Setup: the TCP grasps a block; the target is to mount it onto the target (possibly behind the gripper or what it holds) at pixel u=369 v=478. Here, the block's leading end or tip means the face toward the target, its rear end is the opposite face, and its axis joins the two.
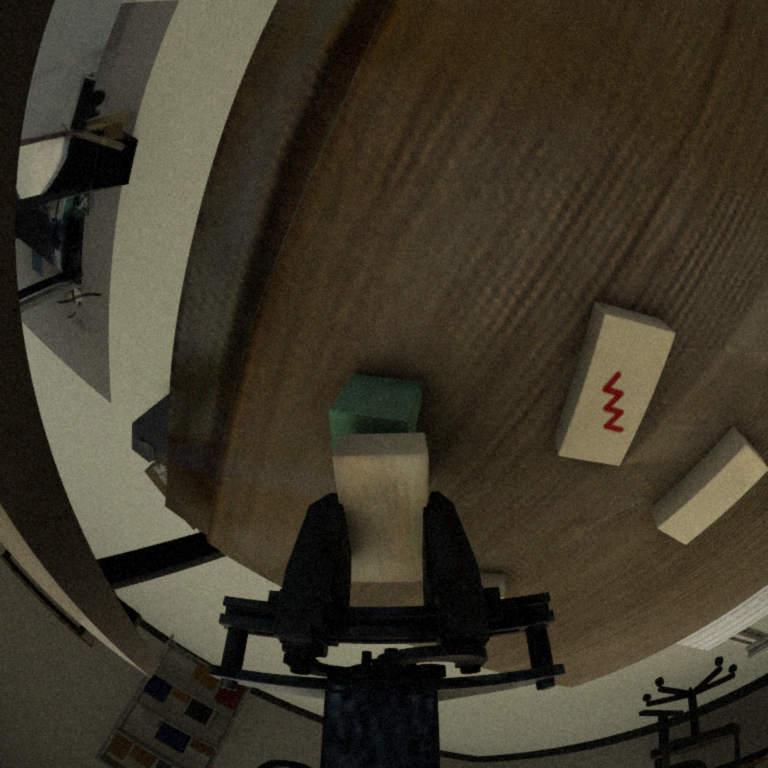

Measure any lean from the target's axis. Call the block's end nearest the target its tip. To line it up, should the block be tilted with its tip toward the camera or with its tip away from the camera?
Tilt it 12° with its tip toward the camera.

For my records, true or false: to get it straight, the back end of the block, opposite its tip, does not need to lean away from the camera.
False

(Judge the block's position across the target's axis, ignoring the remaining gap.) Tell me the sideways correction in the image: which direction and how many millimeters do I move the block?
Left, 9.6 mm

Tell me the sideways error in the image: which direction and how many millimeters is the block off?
Right, 9.6 mm

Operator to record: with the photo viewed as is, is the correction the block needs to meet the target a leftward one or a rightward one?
Leftward

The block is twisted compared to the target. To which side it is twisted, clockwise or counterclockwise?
Counterclockwise

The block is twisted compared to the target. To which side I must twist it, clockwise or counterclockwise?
Clockwise

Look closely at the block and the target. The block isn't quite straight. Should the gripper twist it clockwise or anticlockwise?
clockwise

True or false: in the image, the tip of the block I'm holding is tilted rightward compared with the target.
False

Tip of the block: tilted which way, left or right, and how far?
11° to the left
